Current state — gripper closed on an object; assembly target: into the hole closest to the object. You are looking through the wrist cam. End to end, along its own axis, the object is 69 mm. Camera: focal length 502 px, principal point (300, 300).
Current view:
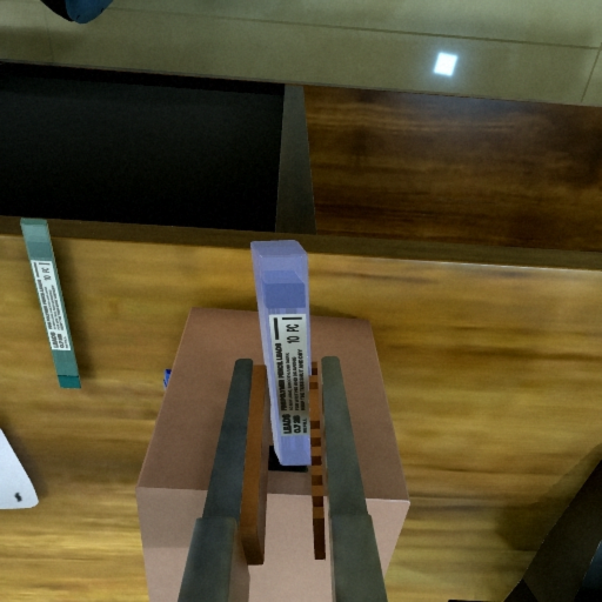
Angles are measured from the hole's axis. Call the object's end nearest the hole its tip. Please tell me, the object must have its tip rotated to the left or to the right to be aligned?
To the left.
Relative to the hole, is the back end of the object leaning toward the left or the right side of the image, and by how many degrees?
Toward the left side, 6.9 degrees
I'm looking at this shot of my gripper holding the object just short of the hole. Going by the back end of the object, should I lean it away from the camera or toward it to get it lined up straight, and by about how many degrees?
Away from the camera, 8.2°
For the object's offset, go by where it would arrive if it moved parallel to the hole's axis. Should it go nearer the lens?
No
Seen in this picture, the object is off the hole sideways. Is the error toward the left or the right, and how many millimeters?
Toward the right, 3.2 mm
